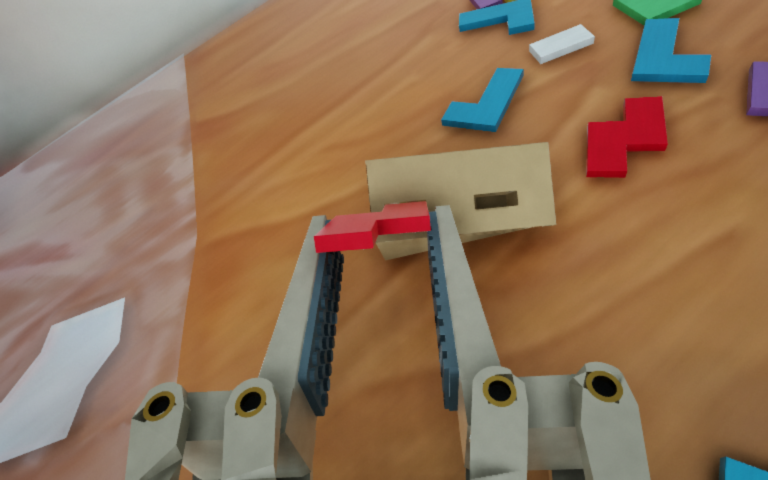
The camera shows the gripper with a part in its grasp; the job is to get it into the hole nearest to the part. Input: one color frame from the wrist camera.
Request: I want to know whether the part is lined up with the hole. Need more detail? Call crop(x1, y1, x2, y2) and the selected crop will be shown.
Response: crop(340, 160, 470, 290)
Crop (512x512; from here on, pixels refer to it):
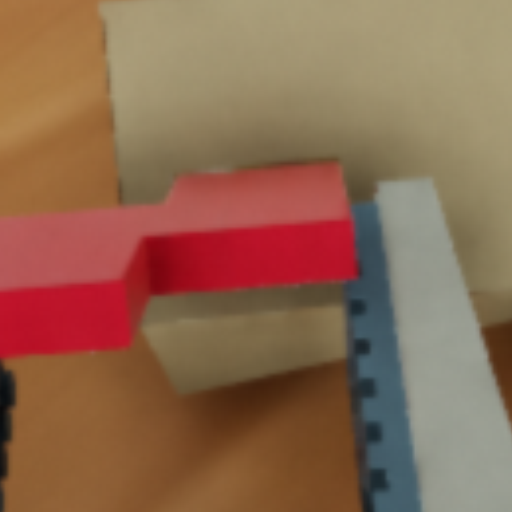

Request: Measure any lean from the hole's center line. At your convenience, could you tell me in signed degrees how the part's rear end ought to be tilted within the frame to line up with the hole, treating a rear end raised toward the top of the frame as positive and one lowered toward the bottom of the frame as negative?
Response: +13°

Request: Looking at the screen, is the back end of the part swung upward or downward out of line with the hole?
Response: downward

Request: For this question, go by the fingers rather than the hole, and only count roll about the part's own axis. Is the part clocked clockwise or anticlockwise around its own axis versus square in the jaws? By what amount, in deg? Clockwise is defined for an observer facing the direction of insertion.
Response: 0°

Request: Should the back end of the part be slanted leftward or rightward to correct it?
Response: It should be slanted rightward.

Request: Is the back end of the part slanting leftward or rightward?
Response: It slants leftward.
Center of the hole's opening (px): (257, 193)
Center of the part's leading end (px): (259, 193)
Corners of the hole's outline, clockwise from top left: (169, 173), (339, 155), (345, 214), (175, 231)
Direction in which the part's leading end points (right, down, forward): [0.07, -0.23, 0.97]
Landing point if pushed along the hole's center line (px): (258, 195)
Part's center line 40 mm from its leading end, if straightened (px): (288, 149)
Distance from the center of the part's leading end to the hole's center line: 0.1 mm
